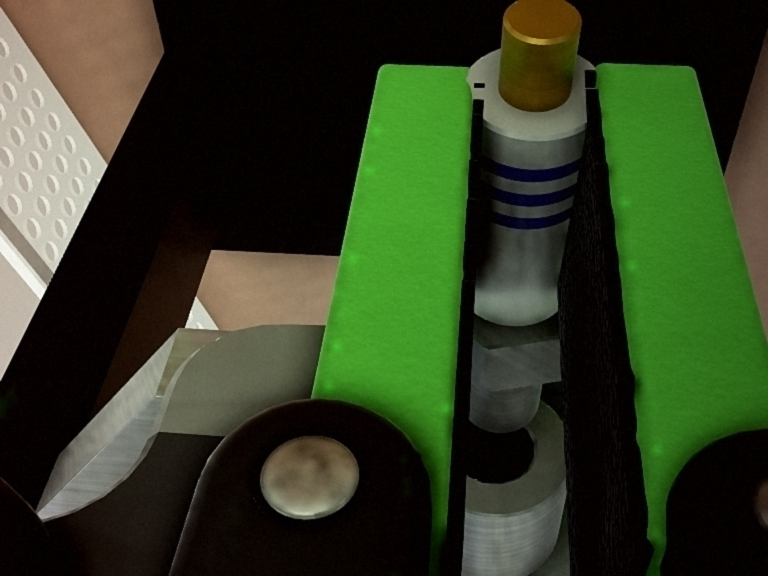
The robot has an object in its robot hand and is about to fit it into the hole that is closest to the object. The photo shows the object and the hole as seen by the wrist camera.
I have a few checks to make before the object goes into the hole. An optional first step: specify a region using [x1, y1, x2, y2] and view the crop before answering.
[270, 70, 680, 480]
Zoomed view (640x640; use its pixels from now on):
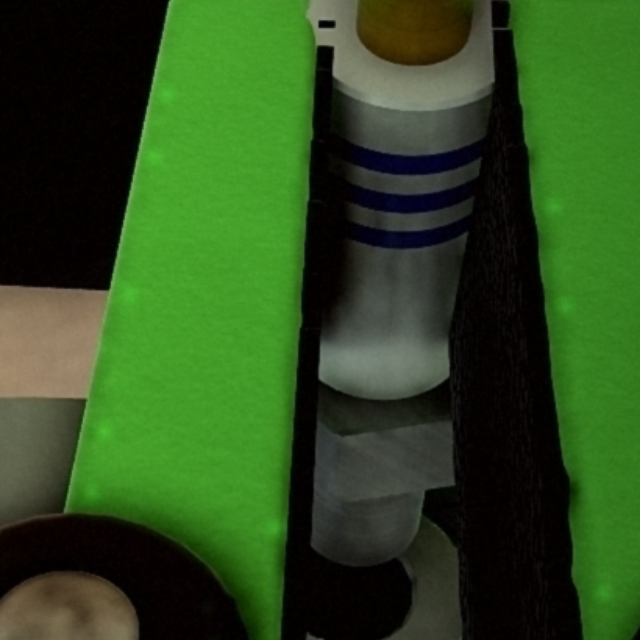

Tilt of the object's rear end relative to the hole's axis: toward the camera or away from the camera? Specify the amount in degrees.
Toward, 8°

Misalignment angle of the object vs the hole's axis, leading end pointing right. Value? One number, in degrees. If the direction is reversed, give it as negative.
-1

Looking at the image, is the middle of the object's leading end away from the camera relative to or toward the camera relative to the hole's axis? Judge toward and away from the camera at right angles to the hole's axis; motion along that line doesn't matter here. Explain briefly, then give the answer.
Leading end at (357, 514), hole at (348, 587)
Gap along the axis ≈ 3.5 mm
Pushed straight in, it lands at (354, 540)
Its miss has a component of 46.8 px away from the camera
Scale that way ≈ 9.91 px/mm
Offset = 46.8 / 9.91 = 4.7 mm
Answer: Away

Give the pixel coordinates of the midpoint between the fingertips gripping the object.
(396, 161)

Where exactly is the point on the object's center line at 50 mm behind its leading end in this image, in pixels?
(411, 41)

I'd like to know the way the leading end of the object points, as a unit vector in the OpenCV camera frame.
[0.04, 0.60, 0.80]

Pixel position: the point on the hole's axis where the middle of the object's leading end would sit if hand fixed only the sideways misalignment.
(350, 560)
